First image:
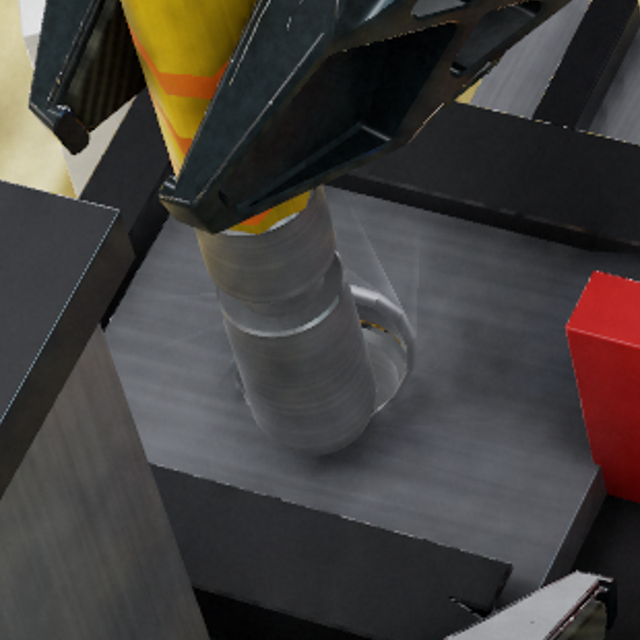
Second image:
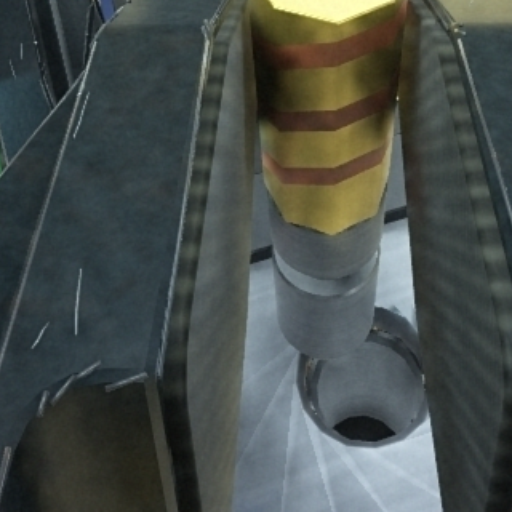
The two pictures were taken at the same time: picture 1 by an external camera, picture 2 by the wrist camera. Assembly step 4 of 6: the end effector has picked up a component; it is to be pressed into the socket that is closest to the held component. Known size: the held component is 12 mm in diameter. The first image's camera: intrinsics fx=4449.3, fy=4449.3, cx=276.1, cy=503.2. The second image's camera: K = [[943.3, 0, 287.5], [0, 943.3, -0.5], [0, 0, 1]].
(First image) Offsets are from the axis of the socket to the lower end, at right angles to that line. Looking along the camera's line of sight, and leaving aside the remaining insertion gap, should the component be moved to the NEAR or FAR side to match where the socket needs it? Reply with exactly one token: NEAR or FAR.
FAR

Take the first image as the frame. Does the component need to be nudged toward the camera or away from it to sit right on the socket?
Away from it

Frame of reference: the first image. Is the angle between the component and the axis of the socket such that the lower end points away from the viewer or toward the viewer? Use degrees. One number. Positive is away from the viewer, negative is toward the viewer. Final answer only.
-1
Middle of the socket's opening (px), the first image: [325, 357]
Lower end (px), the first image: [319, 413]
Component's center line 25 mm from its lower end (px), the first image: [270, 249]
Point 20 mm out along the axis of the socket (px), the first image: [289, 228]
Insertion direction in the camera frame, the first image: [0.18, 0.56, 0.81]
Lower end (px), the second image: [325, 320]
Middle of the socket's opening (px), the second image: [365, 373]
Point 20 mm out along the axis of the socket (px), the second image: [370, 305]
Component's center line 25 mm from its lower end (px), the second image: [326, 225]
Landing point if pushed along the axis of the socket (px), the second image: [325, 325]
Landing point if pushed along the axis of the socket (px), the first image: [322, 423]
